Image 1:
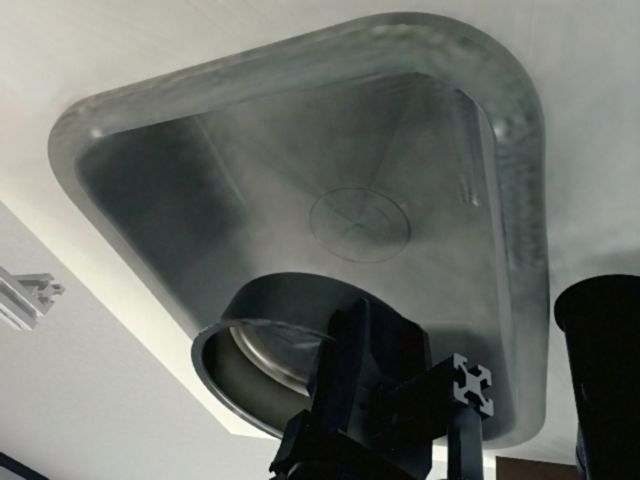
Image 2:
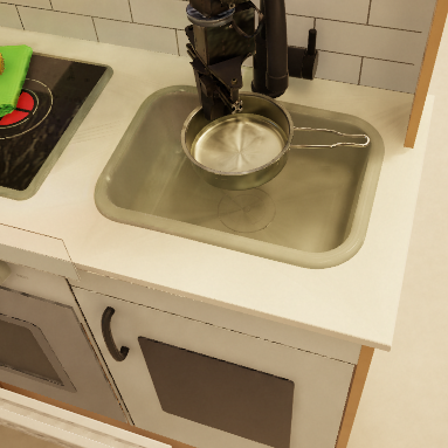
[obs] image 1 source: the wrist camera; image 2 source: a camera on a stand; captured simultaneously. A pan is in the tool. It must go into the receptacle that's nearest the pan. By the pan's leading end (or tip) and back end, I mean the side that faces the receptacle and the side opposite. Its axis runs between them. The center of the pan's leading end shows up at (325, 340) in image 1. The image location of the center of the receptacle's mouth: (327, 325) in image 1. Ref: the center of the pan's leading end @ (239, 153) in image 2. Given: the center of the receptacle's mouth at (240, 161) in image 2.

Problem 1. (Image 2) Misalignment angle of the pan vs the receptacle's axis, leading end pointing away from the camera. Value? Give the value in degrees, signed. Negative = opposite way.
1.9

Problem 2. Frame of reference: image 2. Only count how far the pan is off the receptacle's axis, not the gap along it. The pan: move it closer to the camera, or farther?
Closer

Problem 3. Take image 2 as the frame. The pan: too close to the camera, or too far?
Too far

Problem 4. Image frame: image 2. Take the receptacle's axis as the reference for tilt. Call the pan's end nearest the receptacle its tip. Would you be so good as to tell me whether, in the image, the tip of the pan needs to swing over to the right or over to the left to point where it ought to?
It needs to swing 3.6° over to the left.

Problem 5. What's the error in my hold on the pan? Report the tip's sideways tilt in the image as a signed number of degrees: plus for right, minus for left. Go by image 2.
3.6°
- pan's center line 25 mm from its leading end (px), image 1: (307, 390)
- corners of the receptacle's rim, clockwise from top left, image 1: (38, 144), (499, 38), (528, 451), (269, 422)
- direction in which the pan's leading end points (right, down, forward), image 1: [0.31, -0.66, 0.69]
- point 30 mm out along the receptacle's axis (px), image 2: (239, 138)
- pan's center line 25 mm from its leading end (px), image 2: (237, 134)
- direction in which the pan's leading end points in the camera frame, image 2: [0.13, 0.62, 0.78]
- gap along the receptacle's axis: 8.8 mm
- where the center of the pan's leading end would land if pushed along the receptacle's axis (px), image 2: (240, 159)
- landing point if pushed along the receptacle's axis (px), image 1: (330, 324)

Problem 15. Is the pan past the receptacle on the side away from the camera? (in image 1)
No
